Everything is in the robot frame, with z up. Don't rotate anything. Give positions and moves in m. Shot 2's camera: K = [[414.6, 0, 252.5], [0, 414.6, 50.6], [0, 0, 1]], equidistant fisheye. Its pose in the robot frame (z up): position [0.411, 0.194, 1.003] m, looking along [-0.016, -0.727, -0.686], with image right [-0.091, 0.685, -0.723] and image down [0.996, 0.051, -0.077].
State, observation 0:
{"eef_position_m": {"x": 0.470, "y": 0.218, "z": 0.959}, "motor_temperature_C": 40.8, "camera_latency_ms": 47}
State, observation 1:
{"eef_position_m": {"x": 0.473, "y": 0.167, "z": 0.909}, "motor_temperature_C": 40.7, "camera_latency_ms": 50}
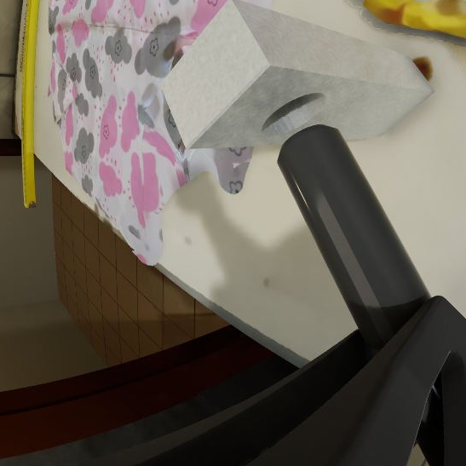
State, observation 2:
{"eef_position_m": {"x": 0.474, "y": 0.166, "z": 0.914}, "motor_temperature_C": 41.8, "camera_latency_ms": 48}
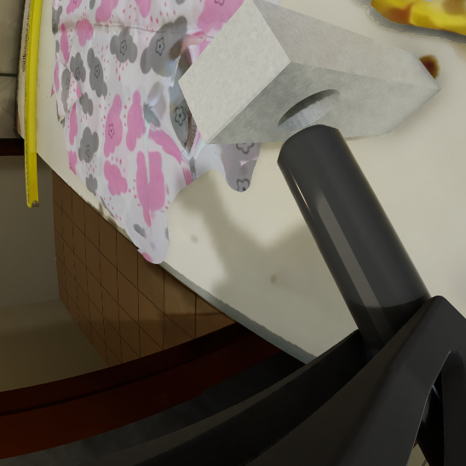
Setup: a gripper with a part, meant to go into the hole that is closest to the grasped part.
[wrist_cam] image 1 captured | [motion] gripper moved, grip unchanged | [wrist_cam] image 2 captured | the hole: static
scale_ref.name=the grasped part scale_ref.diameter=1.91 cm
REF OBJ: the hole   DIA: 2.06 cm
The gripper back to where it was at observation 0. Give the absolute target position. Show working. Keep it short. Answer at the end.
Now at {"x": 0.474, "y": 0.166, "z": 0.914}
Move by {"x": -0.004, "y": 0.052, "z": 0.045}
x: 0.474 - 0.004 = 0.470
y: 0.166 + 0.052 = 0.218
z: 0.914 + 0.045 = 0.959
Answer: {"x": 0.470, "y": 0.218, "z": 0.959}
